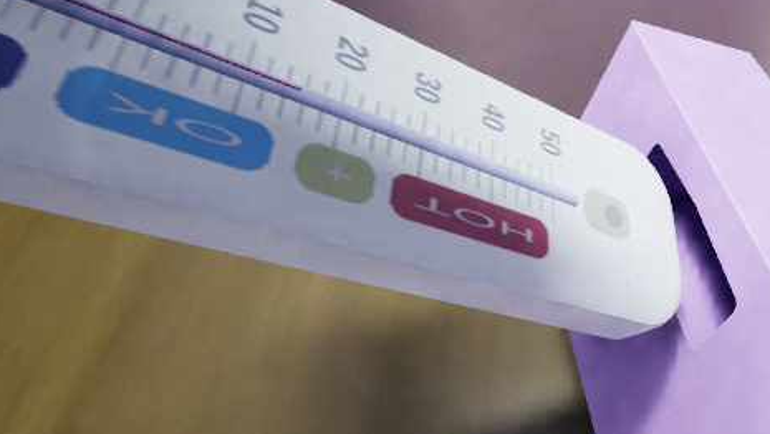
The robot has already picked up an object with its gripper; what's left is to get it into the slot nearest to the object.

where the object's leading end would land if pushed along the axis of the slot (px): (674, 251)
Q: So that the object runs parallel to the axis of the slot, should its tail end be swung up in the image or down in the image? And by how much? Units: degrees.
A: 10 degrees down
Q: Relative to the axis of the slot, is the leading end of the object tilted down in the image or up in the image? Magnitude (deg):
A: 10 degrees down
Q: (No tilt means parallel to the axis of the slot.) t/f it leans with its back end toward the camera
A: true
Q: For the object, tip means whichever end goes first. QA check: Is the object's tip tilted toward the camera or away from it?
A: The tip is tilted 12° away from the camera.
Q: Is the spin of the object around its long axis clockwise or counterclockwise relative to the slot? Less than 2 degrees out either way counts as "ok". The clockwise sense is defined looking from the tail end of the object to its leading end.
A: clockwise
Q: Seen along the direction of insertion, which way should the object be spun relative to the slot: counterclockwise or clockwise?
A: It should be spun counterclockwise.
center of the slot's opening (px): (675, 236)
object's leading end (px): (659, 250)
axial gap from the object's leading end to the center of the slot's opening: 0.0029 m
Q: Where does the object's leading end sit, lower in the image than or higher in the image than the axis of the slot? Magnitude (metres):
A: 0.0025 m lower
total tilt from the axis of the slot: 15 degrees
